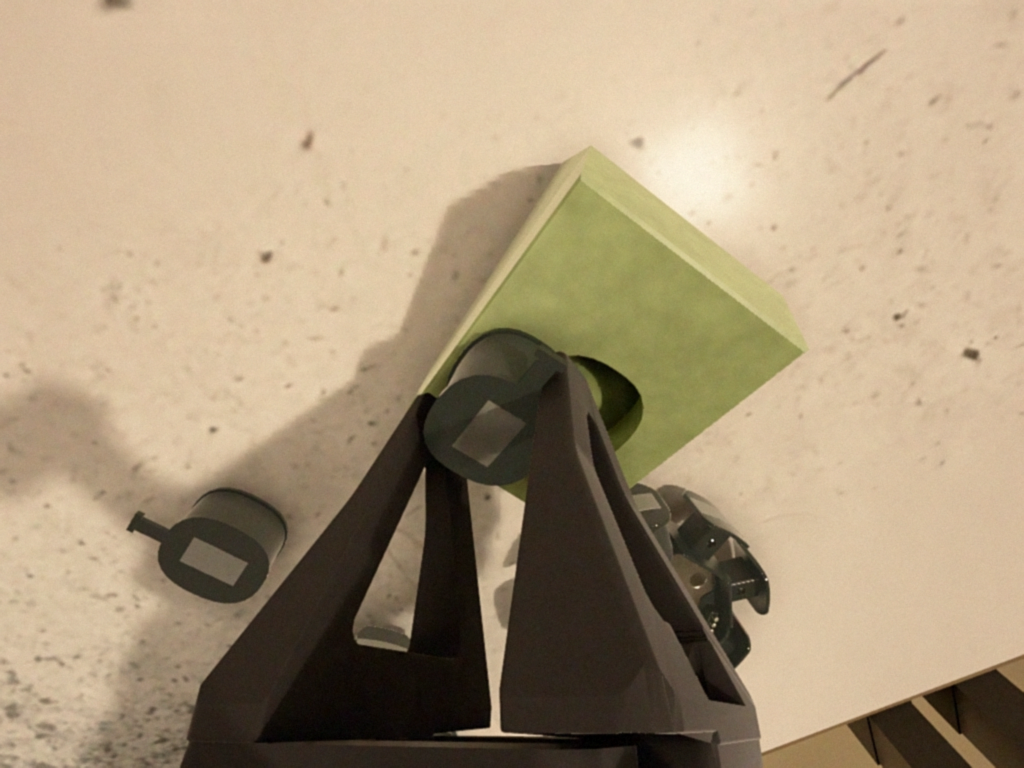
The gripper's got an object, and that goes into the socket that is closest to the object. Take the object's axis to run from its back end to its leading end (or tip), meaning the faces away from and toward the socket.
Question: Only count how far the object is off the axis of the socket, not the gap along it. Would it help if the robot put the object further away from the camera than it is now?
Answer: Yes

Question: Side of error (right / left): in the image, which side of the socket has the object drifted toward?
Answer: Left

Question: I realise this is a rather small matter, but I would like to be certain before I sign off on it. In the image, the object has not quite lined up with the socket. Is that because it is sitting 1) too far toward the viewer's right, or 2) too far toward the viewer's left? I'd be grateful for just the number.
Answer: 2

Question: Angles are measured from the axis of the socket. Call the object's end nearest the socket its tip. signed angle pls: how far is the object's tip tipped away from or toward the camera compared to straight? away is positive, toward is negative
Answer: -2°
